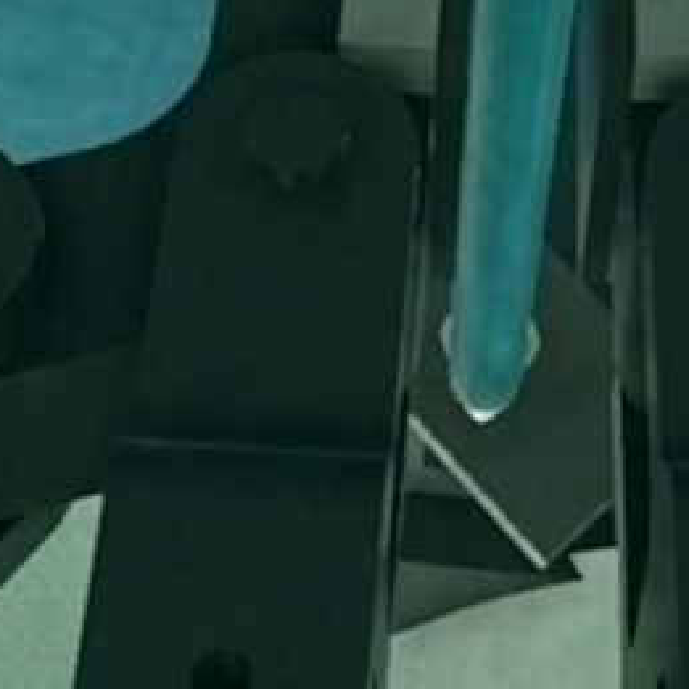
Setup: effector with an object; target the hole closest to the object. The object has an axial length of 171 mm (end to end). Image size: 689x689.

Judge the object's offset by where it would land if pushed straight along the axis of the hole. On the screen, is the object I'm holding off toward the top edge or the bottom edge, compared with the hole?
bottom
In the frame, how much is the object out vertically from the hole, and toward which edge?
9 mm, toward the bottom edge
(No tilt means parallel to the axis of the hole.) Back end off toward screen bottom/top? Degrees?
Toward screen top, 11°
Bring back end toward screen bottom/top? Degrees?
Toward screen bottom, 11°
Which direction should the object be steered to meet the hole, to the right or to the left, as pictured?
It should be steered to the right.
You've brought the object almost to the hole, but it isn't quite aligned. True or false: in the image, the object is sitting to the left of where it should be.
True
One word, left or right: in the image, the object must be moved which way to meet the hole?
right
